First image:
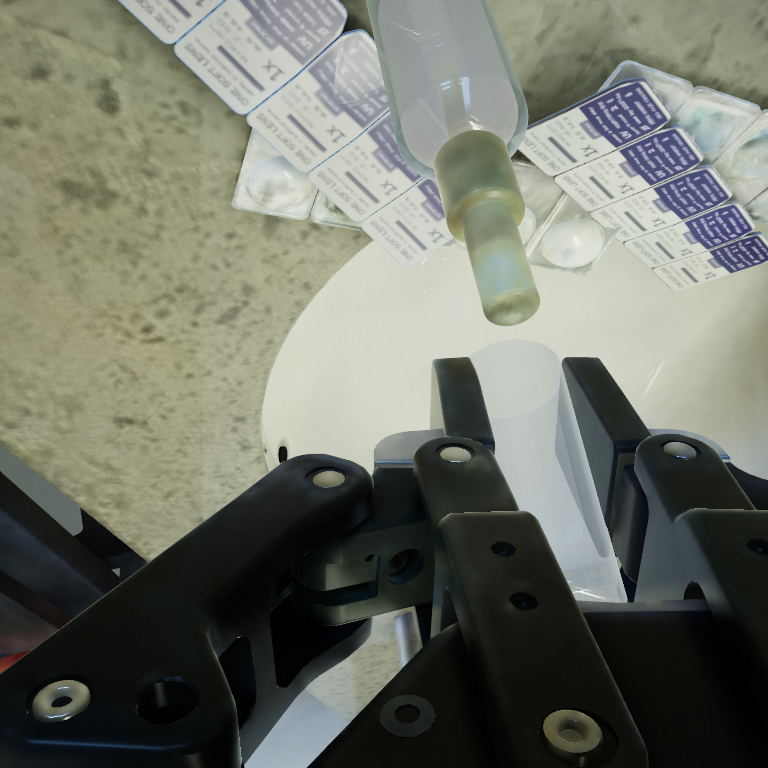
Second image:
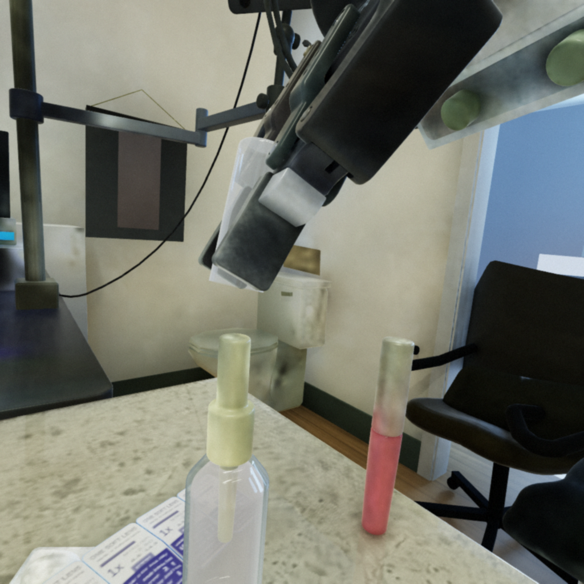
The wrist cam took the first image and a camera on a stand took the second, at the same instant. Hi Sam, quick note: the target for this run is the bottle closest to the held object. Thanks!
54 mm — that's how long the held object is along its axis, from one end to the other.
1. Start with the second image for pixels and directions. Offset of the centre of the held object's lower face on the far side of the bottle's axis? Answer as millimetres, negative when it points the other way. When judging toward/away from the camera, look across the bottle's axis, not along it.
+5

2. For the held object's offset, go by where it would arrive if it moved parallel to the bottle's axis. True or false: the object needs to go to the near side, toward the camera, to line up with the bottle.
True

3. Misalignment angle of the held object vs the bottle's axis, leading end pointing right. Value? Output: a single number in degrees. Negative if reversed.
-9

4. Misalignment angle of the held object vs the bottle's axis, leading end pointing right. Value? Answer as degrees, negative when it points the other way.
-9

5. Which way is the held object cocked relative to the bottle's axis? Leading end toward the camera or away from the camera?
toward

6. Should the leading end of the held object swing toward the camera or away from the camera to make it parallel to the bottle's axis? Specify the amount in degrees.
away, 7 deg
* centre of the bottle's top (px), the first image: (513, 310)
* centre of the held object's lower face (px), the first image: (509, 380)
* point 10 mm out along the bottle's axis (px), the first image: (523, 347)
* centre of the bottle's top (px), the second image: (235, 336)
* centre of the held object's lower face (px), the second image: (236, 286)
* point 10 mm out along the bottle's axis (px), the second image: (236, 310)
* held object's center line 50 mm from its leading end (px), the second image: (264, 158)
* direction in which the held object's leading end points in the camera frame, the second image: [-0.22, 0.98, 0.01]
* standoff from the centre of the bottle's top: 18 mm
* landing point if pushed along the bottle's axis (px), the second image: (233, 333)
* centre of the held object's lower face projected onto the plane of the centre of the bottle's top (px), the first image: (490, 310)

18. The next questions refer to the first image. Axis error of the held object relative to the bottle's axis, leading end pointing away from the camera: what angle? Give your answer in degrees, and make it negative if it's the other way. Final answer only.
+11

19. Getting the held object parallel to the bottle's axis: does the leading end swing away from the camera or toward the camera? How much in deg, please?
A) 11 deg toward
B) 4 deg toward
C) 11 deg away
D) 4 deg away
A
